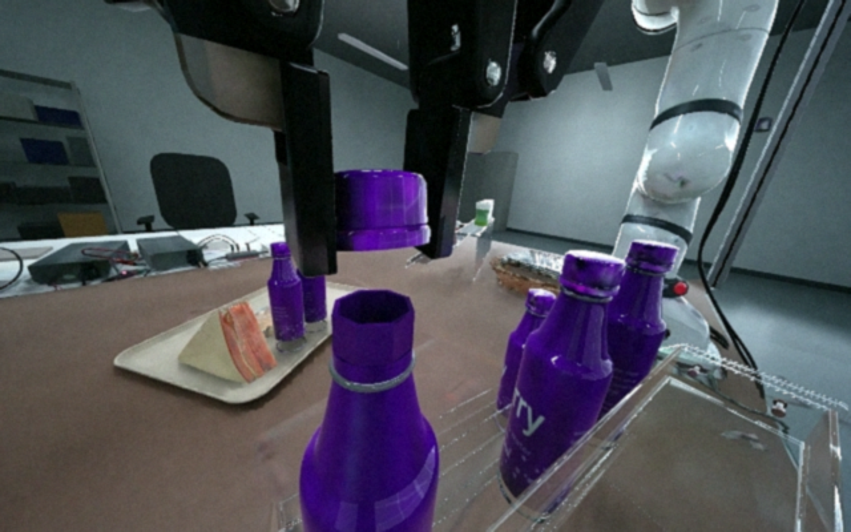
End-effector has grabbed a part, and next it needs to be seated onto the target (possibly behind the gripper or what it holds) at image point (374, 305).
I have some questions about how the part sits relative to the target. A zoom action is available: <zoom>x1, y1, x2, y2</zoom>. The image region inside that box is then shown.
<zoom>230, 110, 490, 370</zoom>
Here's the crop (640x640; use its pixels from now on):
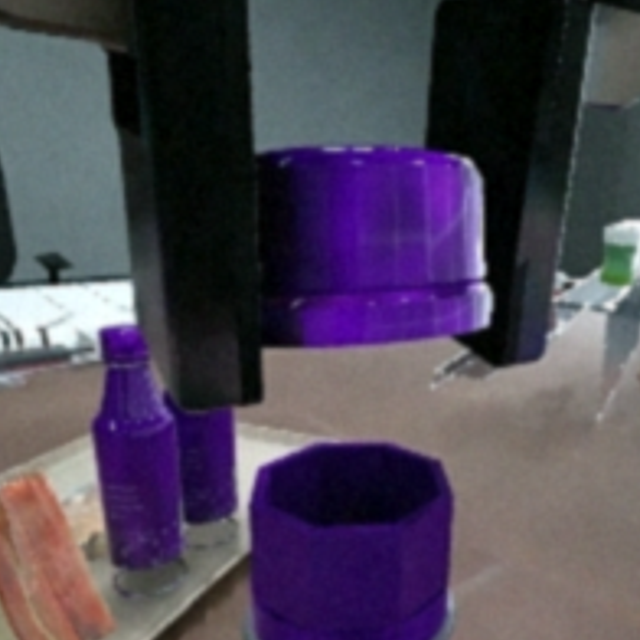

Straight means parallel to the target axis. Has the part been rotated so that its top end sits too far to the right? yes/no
no

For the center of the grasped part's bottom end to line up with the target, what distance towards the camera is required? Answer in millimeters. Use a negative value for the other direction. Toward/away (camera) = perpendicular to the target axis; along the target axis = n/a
2

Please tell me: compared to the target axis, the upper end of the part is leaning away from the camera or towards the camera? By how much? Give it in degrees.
7 deg away
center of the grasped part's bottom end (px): (361, 327)
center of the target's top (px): (354, 481)
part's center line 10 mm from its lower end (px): (354, 236)
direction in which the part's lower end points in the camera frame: [0.04, 0.98, 0.21]
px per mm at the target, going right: 8.6
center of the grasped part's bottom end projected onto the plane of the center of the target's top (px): (360, 473)
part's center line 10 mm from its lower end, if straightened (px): (362, 236)
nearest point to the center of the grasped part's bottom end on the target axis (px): (355, 332)
